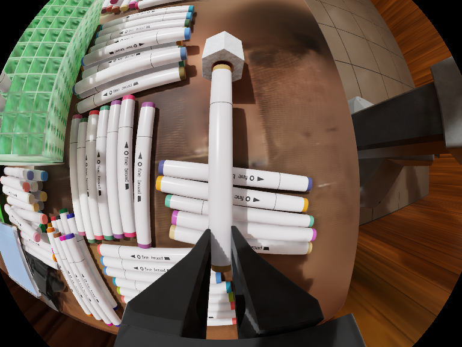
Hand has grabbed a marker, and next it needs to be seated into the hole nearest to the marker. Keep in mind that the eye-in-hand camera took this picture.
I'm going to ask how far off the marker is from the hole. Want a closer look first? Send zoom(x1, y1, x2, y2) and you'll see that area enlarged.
zoom(180, 40, 280, 140)
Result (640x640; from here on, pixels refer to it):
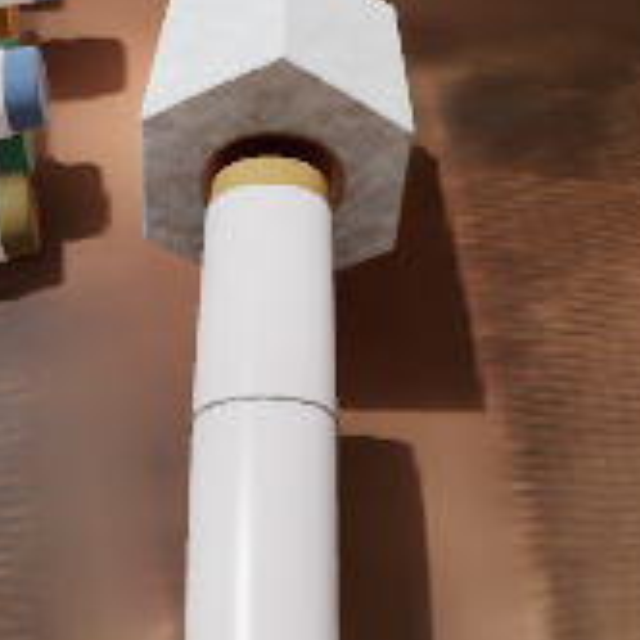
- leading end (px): (269, 185)
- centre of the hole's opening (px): (272, 184)
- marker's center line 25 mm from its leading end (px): (266, 344)
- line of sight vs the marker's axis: 50°
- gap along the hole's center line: 5.9 mm
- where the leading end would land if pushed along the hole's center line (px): (270, 162)
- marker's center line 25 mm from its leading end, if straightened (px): (265, 298)

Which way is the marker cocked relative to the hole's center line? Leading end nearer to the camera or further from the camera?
nearer

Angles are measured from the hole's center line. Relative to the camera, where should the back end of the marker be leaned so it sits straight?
Toward the camera

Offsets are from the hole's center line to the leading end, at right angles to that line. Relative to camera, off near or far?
Near

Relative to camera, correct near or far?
Far
